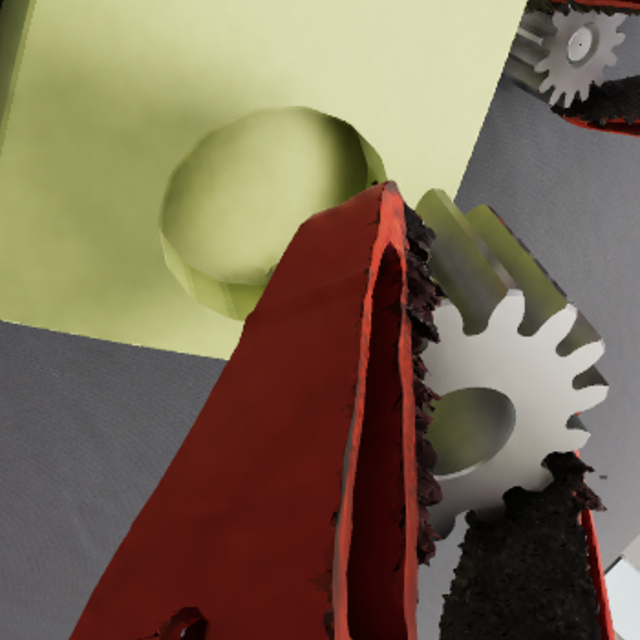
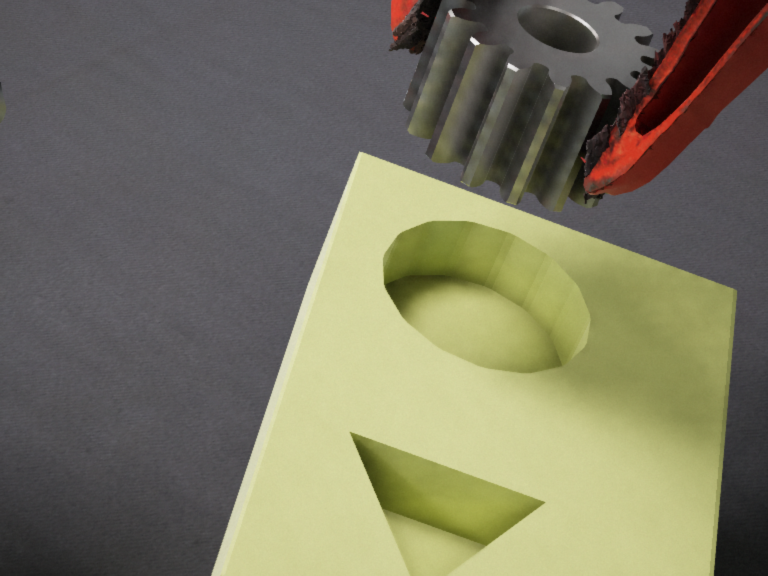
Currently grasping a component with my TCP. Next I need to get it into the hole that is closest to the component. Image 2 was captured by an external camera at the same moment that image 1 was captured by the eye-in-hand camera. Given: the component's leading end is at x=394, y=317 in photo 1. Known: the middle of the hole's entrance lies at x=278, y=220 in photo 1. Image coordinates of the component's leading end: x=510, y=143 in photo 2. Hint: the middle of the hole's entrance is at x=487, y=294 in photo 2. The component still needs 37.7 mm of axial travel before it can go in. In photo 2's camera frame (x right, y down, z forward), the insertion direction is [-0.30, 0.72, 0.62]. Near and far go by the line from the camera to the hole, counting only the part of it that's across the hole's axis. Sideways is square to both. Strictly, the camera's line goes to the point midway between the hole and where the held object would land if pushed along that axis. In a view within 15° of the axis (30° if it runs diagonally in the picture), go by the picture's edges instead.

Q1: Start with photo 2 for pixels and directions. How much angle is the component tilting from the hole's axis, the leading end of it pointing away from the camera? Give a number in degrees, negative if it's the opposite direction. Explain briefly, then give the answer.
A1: If it were straight, the component would be seen about 56° from end-on
It's seen about 61° from end-on
Its rear end leans 61 - 56 = 5° away from the camera, so its leading end points towards the camera
Answer: -5

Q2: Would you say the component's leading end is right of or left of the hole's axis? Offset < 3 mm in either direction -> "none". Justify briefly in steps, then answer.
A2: Leading end at x=510, y=143, hole at x=487, y=294
Gap along the axis ≈ 37.7 mm
Pushed straight in, it lands at x=445, y=290
Its miss has a component of 39.0 px left
Scale that way ≈ 5.11 px/mm
Offset = 39.0 / 5.11 = 7.6 mm
Answer: Left

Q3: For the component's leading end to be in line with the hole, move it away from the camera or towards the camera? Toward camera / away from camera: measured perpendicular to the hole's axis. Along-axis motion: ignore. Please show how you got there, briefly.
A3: Photo 2: leading end at x=510, y=143, hole at x=487, y=294
Photo 1: leading end at x=394, y=317, hole at x=278, y=220
Let g be the gap along the axis, d the offset away from photo 2's camera, and s the offset to the right in photo 2
s ≈ -7.6 mm
In photo 2 it looks 27.1 mm out along the axis: 0.79 g + 0.61 d + 0.01 s = 27.1
In photo 1 it looks 8.3 mm across the axis (right is positive): -0.75 d - 0.67 s = 8.3
Solving: g = 37.7 mm, d = -4.3 mm
Answer: Away
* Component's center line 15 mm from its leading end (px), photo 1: x=429, y=383
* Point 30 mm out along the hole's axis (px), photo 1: x=321, y=303
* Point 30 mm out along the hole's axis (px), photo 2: x=539, y=179
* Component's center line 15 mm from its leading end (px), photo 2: x=538, y=75
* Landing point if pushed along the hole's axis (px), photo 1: x=325, y=211
